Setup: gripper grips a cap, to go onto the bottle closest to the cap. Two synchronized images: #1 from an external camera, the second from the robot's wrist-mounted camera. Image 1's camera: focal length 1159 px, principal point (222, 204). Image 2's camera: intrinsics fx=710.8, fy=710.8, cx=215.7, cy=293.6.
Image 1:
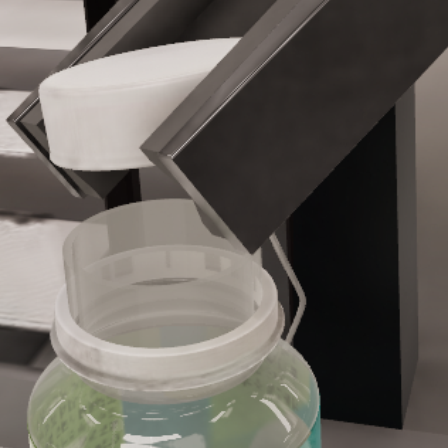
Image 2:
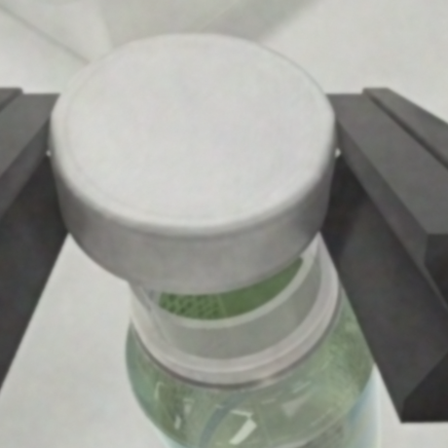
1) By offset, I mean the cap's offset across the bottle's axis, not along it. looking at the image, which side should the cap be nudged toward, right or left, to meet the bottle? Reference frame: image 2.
right
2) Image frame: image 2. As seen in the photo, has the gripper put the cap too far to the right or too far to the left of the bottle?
It has put it too far to the left.
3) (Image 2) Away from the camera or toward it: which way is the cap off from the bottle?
toward
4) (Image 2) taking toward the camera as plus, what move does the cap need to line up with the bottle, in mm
-3 mm
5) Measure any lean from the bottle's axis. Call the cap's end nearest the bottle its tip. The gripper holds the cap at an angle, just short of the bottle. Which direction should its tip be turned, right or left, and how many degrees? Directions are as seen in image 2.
Right, 12 degrees
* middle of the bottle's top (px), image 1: (161, 241)
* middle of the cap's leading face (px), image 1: (169, 135)
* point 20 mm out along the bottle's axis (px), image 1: (153, 134)
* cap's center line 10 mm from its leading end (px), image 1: (158, 77)
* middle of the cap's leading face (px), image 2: (194, 183)
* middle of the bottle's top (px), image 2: (218, 242)
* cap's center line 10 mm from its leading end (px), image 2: (193, 134)
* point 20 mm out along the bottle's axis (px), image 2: (193, 165)
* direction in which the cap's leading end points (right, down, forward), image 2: [-0.01, 0.55, 0.83]
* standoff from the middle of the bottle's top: 19 mm
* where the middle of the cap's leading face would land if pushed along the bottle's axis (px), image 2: (217, 256)
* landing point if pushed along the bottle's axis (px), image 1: (176, 236)
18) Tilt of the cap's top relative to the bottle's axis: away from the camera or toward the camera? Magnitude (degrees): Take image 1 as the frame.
10° away
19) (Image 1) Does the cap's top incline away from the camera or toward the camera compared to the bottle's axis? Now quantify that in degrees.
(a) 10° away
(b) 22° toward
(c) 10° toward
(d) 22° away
a
